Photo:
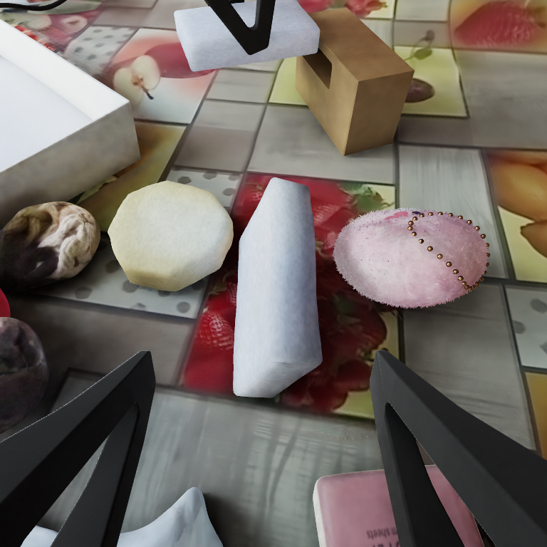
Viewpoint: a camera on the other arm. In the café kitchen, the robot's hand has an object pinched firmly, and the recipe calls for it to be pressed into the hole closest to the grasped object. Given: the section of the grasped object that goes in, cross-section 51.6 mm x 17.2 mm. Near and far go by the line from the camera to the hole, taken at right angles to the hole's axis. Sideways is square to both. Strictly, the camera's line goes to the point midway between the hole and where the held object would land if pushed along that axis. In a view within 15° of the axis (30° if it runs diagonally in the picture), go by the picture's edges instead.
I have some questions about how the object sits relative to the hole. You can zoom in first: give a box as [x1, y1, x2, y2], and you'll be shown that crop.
[140, 0, 390, 250]
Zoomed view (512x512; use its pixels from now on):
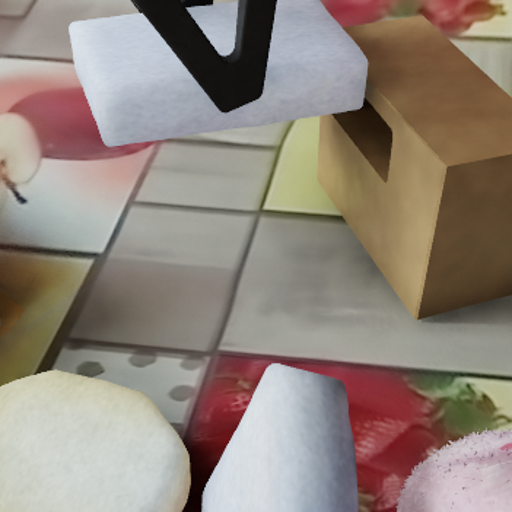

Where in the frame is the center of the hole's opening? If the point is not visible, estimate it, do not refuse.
x=359, y=121

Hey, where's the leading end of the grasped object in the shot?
x=340, y=49

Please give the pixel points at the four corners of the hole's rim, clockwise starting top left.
x=333, y=60, x=394, y=130, x=386, y=185, x=330, y=113

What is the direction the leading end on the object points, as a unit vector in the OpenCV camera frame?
[0.94, -0.26, 0.20]

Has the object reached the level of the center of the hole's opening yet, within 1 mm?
yes

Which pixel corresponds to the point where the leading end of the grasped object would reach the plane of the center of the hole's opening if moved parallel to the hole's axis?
x=342, y=48

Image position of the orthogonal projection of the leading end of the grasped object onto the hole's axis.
x=357, y=121

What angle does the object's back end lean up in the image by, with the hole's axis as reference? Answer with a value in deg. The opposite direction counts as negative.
1

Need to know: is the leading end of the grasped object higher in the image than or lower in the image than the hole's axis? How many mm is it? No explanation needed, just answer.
higher, 22.3 mm

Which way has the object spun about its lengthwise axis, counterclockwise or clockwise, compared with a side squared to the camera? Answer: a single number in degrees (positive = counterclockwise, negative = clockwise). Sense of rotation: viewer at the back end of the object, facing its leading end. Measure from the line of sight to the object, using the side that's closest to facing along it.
-25

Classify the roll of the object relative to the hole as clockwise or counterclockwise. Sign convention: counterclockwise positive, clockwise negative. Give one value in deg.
-2

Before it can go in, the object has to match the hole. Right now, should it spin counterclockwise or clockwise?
counterclockwise
